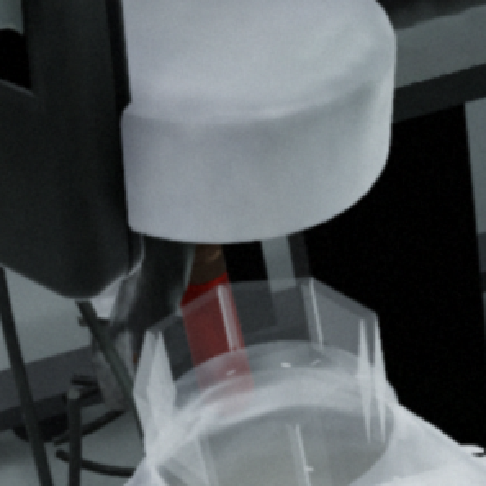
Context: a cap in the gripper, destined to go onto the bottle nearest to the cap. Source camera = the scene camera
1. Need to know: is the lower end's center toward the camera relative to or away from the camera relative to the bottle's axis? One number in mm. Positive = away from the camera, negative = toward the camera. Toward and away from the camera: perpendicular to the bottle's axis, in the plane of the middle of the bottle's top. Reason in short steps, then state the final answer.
Lower end at (219, 148), bottle at (253, 353)
Gap along the axis ≈ 21.1 mm
Pushed straight on, it lands at (257, 334)
Its miss has a component of 17.2 px away from the camera
Scale that way ≈ 6.48 px/mm
Offset = 17.2 / 6.48 = 2.7 mm
Final answer: +2.7
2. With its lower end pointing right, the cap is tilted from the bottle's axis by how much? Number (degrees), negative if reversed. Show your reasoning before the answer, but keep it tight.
Lower end at (219, 148)
10 mm back along its center line: (218, 48)
If it were straight, that would be at (198, 48)
The difference has a component of 18.9 px right
At about 11.9 px/mm, that's 18.9 / 11.9 = 1.6 mm
Its back end leans asin(1.6 / 10) = 9° that way, so its lower end points left
Final answer: -9
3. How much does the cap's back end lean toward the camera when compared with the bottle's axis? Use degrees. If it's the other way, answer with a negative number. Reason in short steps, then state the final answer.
If it were straight, the cap would be seen about 59° from end-on
It's seen about 57° from end-on
Its back end leans 59 - 57 = 2° toward the camera, so its lower end points away from the camera
Final answer: +2
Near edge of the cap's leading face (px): (239, 248)
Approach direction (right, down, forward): [0.20, 0.79, 0.58]
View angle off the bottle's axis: 52°
